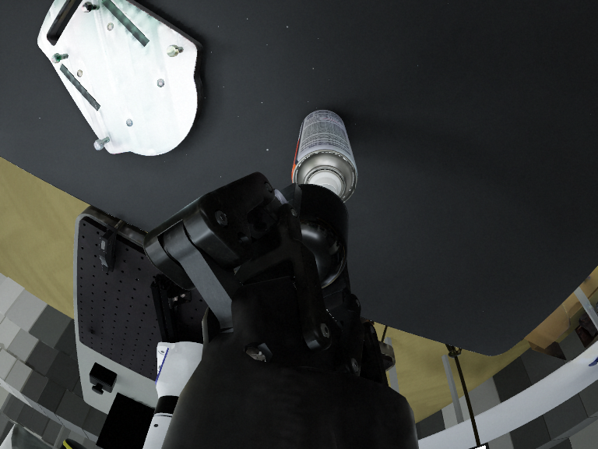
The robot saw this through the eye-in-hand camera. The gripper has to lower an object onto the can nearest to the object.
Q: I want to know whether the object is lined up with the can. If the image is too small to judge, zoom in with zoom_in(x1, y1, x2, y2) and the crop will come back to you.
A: zoom_in(210, 170, 350, 310)
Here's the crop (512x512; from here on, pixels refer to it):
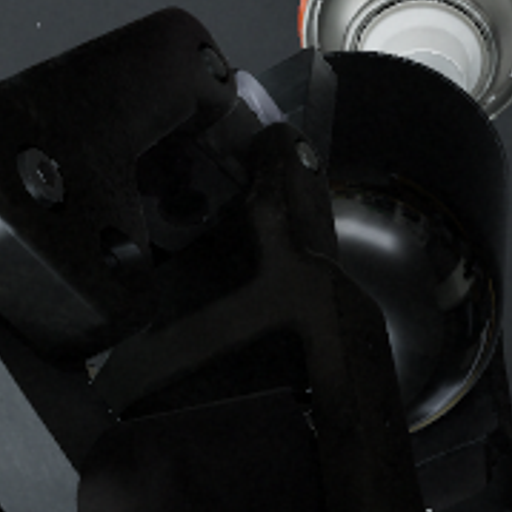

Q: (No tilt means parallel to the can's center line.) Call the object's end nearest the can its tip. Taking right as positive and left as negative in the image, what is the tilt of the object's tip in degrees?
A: 5°

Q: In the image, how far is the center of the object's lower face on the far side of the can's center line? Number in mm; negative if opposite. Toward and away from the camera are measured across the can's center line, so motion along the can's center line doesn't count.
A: +8

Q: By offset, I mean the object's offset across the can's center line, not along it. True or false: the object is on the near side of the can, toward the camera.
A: False

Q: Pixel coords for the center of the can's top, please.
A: [422, 91]

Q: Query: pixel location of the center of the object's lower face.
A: [362, 183]

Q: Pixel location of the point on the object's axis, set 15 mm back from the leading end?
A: [352, 228]

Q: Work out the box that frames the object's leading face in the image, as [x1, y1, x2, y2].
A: [219, 49, 510, 302]

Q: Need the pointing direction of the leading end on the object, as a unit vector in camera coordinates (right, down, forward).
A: [0.14, -0.51, 0.85]

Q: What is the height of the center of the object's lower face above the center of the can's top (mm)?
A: 21

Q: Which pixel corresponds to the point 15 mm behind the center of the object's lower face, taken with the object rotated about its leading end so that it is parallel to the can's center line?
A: [359, 231]

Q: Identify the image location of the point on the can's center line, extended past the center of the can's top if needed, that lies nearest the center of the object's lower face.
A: [424, 147]

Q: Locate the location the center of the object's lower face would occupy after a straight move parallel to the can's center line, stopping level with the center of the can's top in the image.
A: [366, 125]

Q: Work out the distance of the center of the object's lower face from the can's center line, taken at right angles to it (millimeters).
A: 13
